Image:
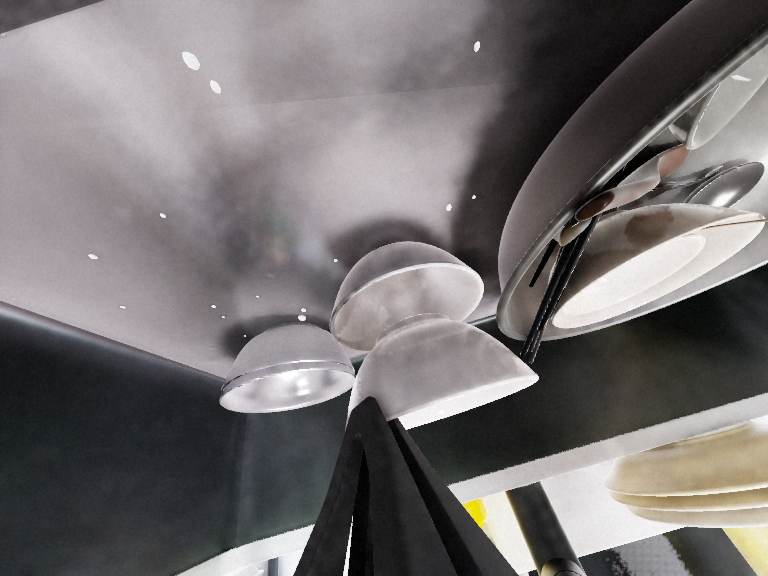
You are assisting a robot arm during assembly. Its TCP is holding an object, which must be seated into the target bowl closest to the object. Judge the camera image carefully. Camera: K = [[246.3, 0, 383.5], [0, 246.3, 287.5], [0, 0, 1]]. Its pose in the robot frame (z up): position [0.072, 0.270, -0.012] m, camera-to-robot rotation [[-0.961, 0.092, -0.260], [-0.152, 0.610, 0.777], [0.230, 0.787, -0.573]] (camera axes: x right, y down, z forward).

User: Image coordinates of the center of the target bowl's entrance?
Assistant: (408, 317)

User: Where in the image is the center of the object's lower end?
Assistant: (412, 331)

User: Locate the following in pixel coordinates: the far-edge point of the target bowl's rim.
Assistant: (417, 343)

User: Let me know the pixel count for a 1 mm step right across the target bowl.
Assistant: 1.4

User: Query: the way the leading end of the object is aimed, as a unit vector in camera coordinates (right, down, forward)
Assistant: [-0.26, -0.80, 0.54]

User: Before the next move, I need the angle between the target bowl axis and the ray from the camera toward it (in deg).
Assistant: 63.3

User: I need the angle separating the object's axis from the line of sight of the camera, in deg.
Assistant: 68.9

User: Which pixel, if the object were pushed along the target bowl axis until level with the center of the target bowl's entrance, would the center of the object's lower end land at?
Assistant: (407, 317)

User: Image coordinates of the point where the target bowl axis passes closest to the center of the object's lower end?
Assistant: (413, 331)

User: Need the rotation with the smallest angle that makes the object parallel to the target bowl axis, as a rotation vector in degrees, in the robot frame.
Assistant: [2, 2, 0]

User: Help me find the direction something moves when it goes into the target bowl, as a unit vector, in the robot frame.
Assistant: [0.00, 0.00, -1.00]

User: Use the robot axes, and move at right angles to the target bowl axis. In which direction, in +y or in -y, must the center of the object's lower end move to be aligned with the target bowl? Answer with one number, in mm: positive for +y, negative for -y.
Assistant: 0

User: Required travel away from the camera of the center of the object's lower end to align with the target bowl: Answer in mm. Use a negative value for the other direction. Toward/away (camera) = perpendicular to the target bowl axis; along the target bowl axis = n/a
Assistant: 0

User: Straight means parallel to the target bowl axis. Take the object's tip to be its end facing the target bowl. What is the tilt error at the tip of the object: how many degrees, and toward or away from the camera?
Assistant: 2.3° toward the camera

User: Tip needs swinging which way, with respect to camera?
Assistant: Away from the camera.

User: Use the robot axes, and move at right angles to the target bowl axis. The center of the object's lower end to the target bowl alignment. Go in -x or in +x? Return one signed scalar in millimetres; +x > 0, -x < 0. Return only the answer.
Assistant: -1

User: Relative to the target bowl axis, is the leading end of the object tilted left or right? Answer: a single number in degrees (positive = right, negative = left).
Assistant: -1.0

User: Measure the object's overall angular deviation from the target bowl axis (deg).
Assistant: 2.5
